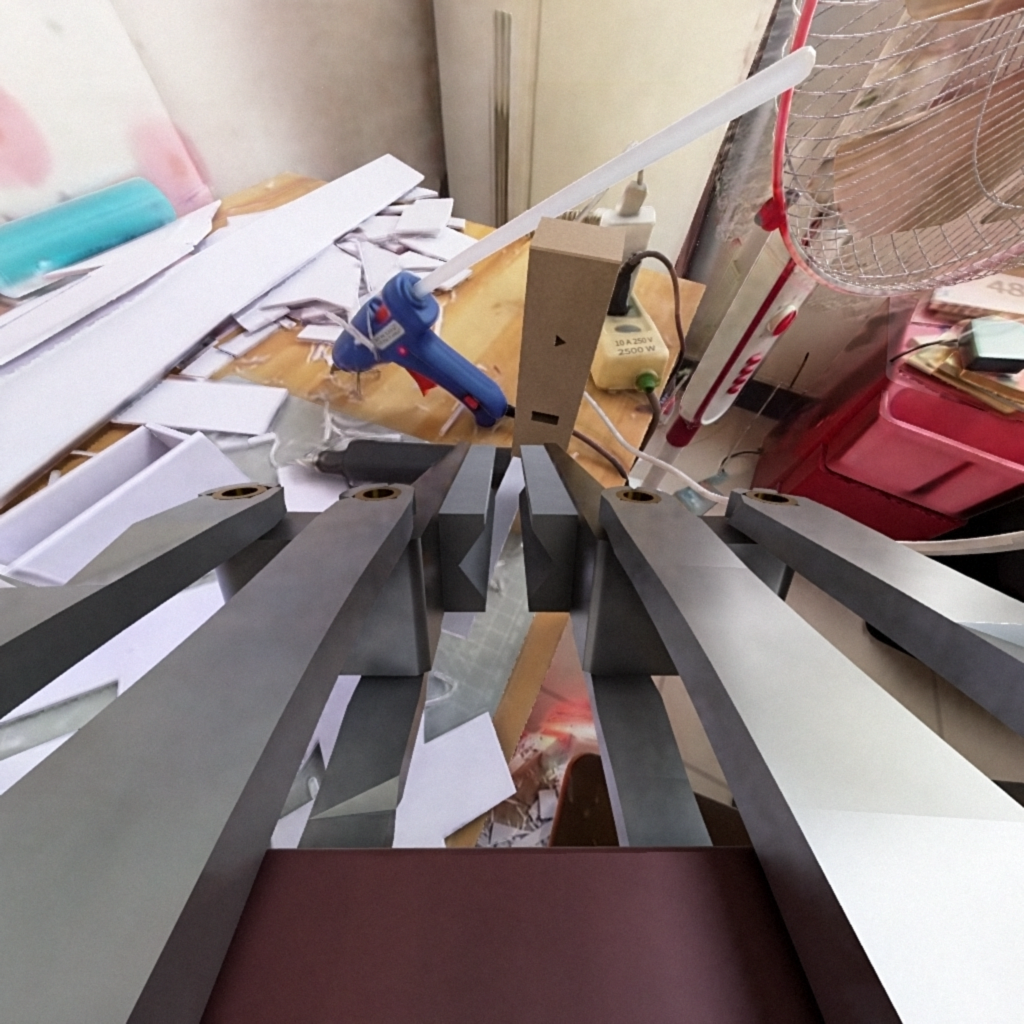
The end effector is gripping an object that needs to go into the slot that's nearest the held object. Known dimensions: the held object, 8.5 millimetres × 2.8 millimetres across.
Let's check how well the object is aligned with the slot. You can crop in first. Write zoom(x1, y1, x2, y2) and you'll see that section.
zoom(460, 350, 650, 540)
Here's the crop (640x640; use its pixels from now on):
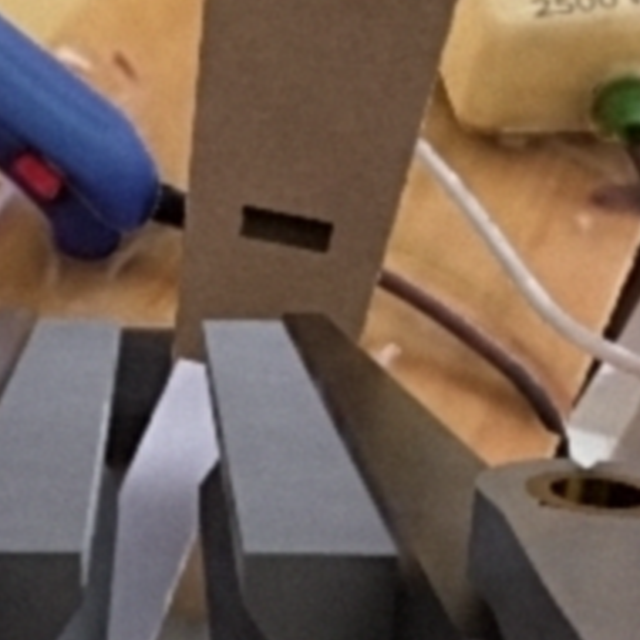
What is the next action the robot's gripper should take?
Tilt the object's back end 6° right and 4° away from the camera, pivoting on its leading end. Move the object 3.5 mm right and 3.3 mm toward the camera. Then guide it straight in.
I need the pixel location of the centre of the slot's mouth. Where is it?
(285, 229)
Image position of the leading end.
(215, 376)
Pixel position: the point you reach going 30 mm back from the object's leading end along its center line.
(124, 593)
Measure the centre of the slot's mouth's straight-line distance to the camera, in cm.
14.6 cm
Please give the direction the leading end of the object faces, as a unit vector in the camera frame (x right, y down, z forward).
[0.31, -0.77, 0.57]
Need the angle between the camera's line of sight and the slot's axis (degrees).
44°
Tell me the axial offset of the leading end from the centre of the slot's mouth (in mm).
20.6 mm
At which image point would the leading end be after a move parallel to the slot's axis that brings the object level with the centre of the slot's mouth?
(251, 242)
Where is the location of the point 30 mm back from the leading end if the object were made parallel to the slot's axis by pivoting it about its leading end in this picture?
(152, 613)
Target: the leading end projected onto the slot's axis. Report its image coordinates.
(251, 365)
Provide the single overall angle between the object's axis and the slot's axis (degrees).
7°
